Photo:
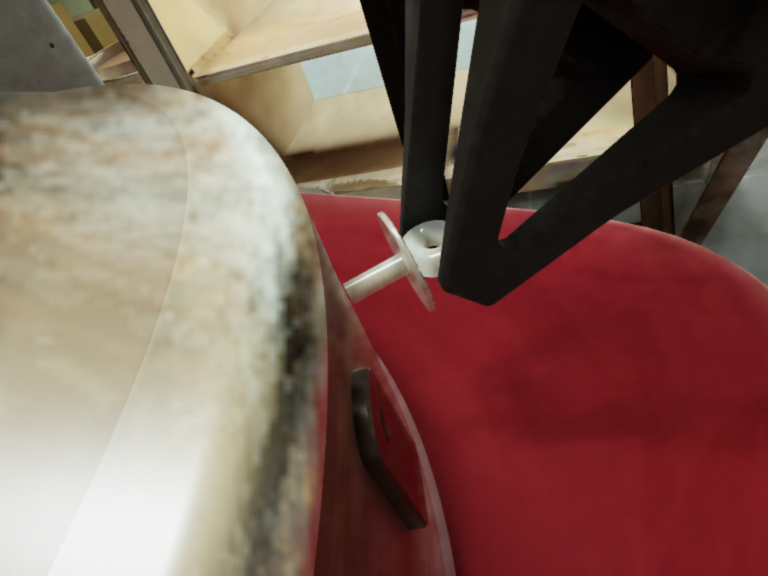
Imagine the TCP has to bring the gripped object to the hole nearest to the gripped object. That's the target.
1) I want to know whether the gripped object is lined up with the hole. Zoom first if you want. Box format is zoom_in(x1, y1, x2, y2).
zoom_in(300, 210, 450, 360)
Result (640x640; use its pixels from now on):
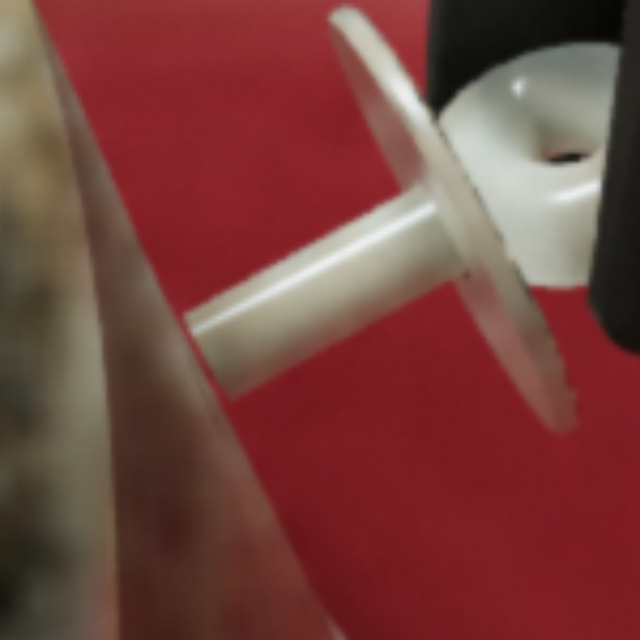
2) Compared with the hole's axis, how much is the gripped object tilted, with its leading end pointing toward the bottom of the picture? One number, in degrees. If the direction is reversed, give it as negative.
4
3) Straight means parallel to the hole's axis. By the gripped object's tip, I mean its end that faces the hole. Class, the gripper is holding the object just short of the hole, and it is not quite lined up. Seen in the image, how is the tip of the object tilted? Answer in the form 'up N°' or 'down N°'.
down 4°
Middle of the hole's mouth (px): (189, 362)
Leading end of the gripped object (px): (207, 358)
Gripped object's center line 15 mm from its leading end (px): (438, 230)
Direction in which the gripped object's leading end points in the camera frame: [-0.87, 0.48, -0.02]
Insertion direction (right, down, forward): [-0.91, 0.42, -0.07]
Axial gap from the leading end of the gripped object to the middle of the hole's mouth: 1.0 mm
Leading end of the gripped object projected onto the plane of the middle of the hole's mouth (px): (192, 364)
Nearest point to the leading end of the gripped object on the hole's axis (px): (205, 355)
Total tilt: 5°
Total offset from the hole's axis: 4.2 mm
